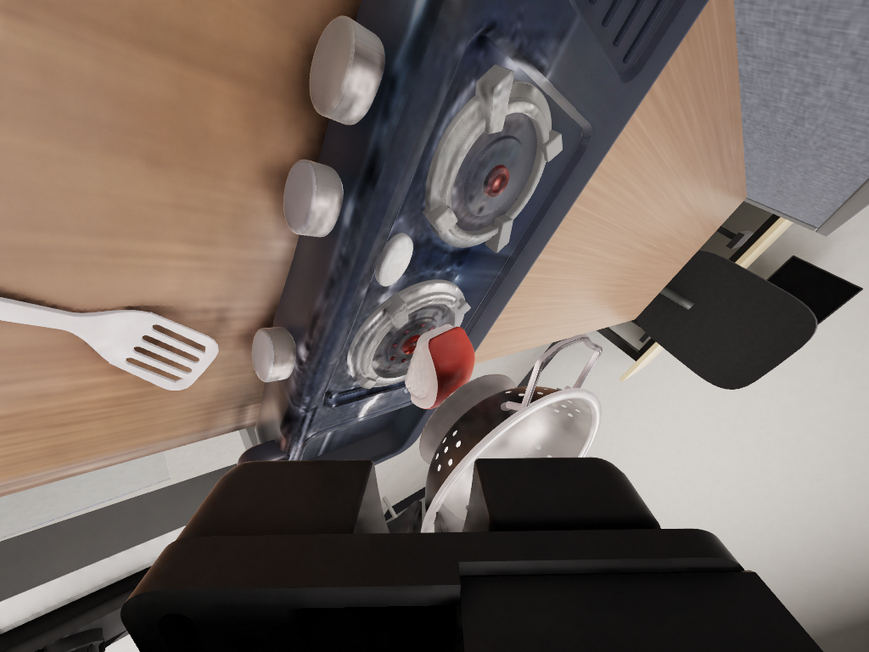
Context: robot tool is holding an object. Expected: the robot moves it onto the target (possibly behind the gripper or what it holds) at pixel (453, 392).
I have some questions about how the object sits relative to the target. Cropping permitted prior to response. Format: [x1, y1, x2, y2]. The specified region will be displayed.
[380, 360, 530, 510]
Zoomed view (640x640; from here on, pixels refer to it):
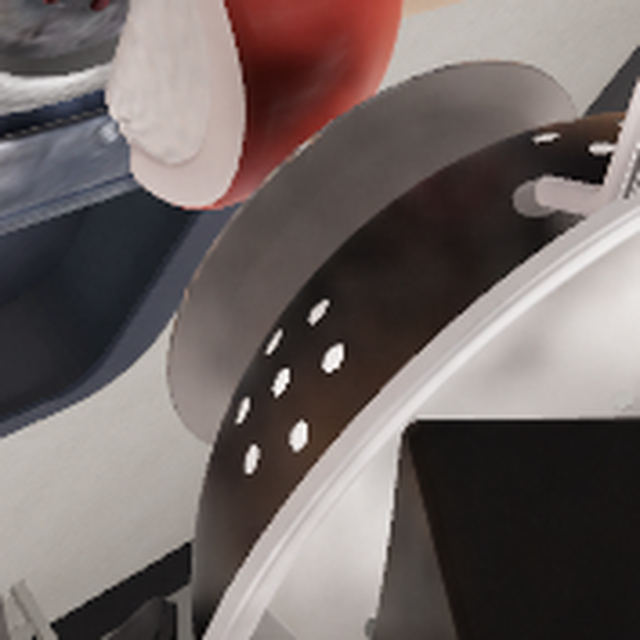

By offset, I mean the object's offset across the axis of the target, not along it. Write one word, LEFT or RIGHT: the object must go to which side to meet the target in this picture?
RIGHT

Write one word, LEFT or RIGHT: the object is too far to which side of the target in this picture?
LEFT

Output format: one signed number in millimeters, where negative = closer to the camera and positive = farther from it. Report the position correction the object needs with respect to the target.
6.5

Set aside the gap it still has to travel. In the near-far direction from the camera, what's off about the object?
It's too near the camera.

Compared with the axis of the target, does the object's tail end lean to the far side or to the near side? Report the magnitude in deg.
near side, 16°

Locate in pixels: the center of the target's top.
(311, 137)

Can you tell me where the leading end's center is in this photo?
(384, 261)

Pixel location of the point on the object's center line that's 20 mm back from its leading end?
(488, 385)

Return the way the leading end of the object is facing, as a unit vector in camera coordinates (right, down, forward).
[-0.50, -0.48, 0.72]

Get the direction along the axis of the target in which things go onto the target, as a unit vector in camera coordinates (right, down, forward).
[-0.59, -0.64, 0.50]

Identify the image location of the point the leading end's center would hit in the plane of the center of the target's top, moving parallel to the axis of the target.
(283, 139)
